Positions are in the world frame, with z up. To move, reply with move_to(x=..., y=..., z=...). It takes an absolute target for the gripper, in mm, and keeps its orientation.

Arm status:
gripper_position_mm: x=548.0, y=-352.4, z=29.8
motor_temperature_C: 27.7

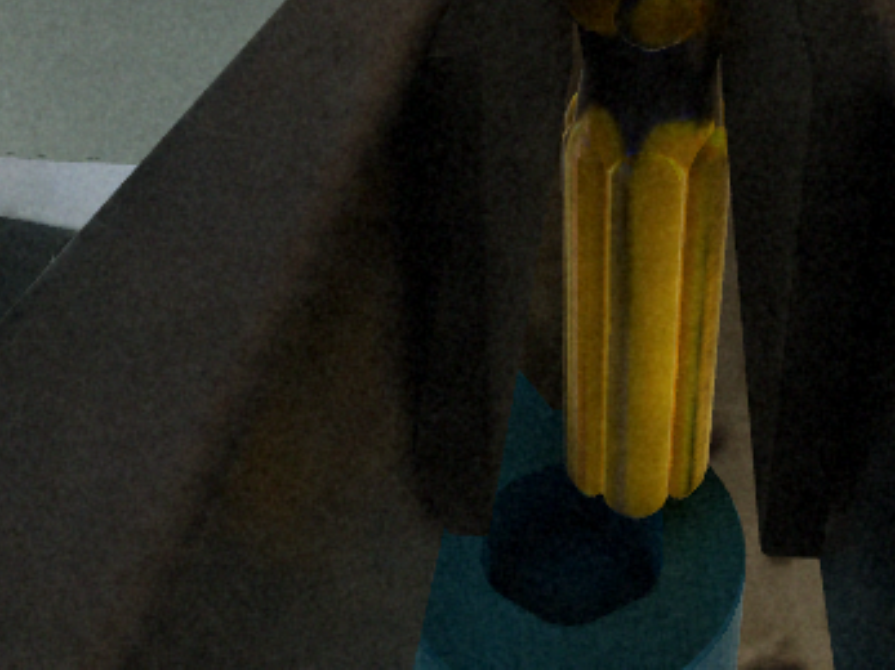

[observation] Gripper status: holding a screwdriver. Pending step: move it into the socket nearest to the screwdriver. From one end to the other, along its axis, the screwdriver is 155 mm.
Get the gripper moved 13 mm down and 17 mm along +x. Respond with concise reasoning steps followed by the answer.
Now at x=548.0, y=-352.4, z=29.8
Move by x=17.0, y=0.0, z=-13.0
x: 548.0 + 17.0 = 565.0
y: -352.4 + 0.0 = -352.4
z: 29.8 - 13.0 = 16.8
Final answer: move_to(x=565.0, y=-352.4, z=16.8)
